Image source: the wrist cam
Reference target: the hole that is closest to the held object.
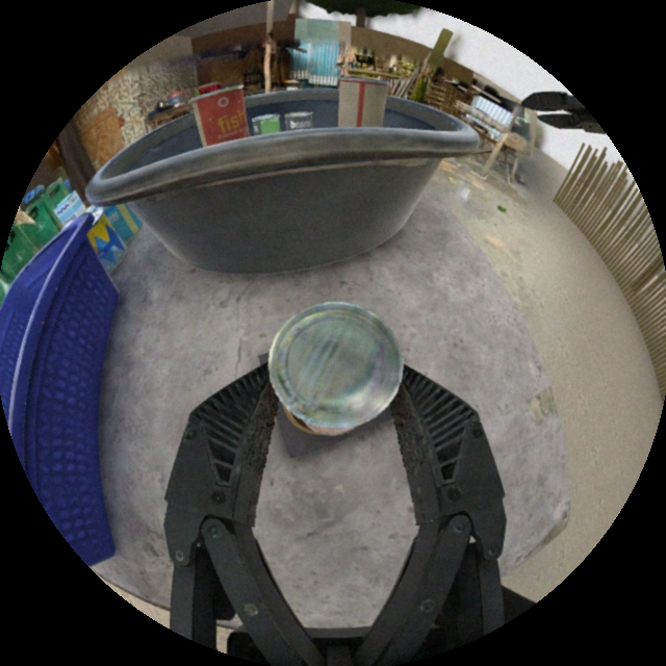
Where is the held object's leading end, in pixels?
(332, 400)
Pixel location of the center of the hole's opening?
(320, 396)
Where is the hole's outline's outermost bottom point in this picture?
(320, 431)
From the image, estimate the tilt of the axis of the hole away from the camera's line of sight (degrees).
12
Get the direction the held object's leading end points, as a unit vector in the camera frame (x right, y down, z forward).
[-0.02, 0.45, 0.89]
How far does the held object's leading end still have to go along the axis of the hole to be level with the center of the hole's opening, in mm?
Hard to tell from nearly end-on: roughly 0 to 14 mm. A side view would help.
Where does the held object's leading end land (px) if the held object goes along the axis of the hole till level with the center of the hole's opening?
(332, 401)
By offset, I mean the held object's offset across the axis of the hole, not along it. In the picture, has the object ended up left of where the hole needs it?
No
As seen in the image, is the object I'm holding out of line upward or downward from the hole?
downward
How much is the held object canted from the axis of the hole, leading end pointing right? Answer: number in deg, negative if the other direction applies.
0
